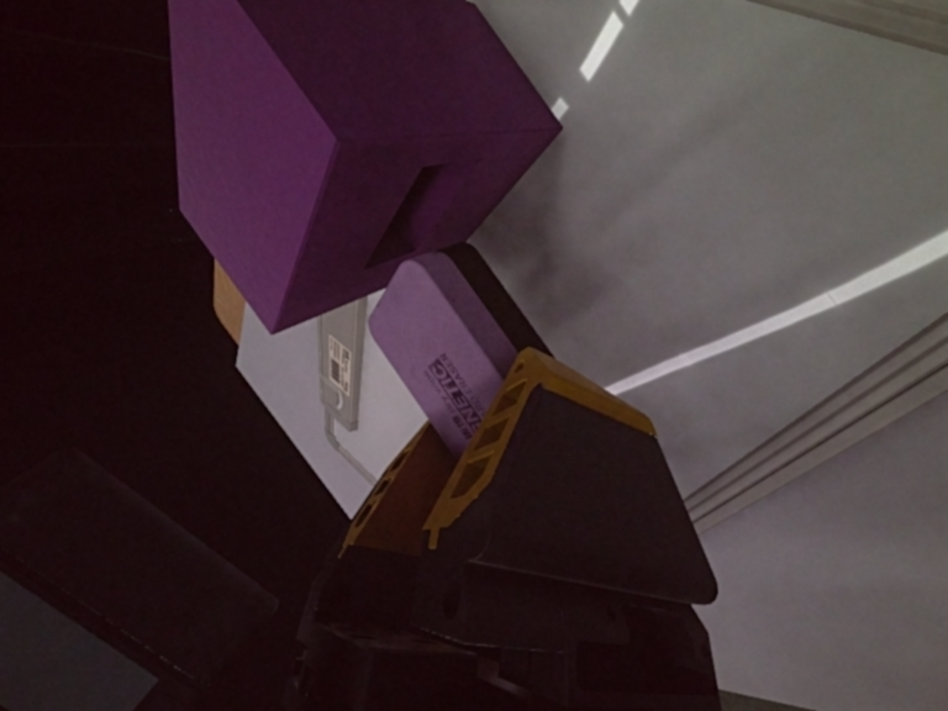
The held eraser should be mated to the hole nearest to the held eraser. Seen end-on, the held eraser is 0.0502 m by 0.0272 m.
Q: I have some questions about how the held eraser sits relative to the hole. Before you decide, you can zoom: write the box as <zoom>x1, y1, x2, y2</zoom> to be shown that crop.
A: <zoom>180, 60, 570, 450</zoom>
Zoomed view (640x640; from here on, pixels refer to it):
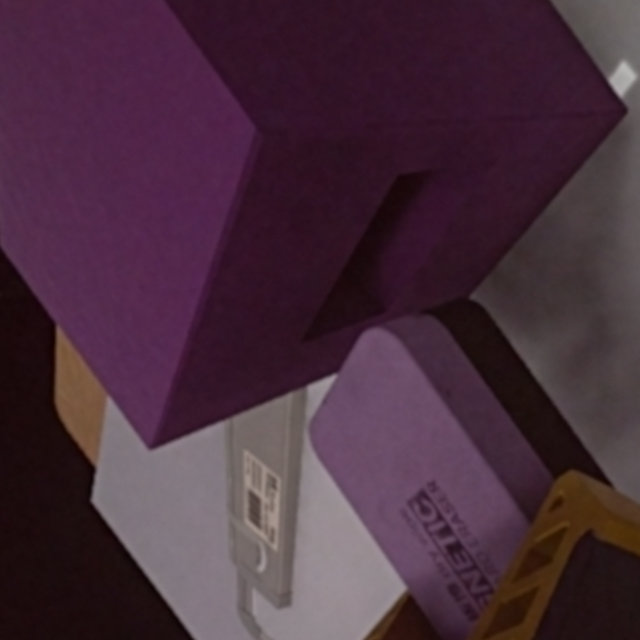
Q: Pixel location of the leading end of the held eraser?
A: (376, 359)
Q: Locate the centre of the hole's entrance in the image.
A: (390, 259)
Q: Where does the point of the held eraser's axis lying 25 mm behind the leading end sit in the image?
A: (437, 445)
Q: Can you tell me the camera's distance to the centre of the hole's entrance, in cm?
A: 14.1 cm
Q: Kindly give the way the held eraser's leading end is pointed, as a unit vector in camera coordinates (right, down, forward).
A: [-0.58, -0.81, 0.06]
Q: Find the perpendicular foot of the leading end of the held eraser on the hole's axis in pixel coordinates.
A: (424, 306)
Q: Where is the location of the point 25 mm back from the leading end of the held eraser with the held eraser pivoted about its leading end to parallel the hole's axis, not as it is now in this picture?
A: (438, 446)
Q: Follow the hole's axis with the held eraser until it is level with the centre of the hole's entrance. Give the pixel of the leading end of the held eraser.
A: (344, 316)
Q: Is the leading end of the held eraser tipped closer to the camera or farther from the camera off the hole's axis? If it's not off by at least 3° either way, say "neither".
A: Farther
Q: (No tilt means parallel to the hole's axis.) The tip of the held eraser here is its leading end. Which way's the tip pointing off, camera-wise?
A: Away from the camera.
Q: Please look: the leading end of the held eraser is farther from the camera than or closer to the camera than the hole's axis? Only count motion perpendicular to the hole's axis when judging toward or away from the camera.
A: Farther
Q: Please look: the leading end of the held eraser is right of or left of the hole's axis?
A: Left
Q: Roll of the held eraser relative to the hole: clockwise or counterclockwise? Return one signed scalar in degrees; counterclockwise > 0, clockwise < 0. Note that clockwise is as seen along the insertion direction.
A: 1
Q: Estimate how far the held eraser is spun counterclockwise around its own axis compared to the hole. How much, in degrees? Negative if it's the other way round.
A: 1
